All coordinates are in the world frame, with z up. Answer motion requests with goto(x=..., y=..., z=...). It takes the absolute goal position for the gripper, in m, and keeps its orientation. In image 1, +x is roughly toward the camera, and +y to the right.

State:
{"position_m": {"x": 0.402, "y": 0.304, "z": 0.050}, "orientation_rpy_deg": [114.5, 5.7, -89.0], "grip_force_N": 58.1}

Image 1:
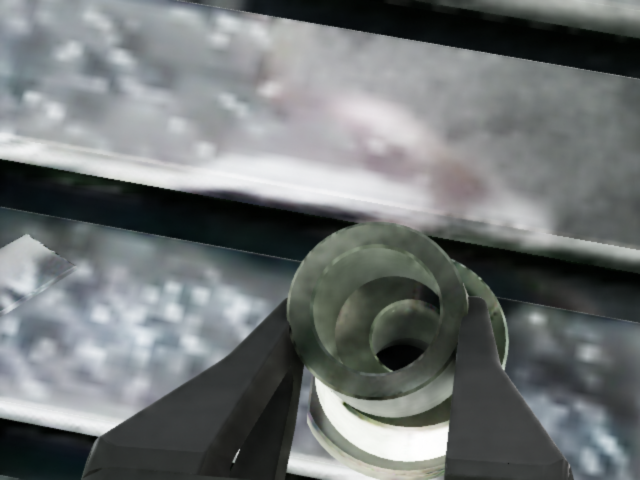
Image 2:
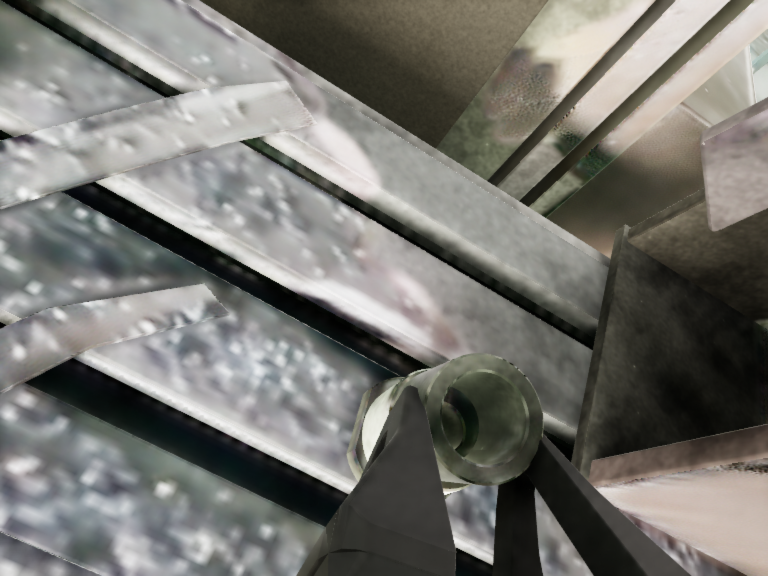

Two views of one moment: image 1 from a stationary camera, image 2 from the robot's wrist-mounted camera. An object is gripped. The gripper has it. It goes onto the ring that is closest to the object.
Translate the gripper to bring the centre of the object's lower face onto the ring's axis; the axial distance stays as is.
goto(x=0.399, y=0.307, z=0.050)
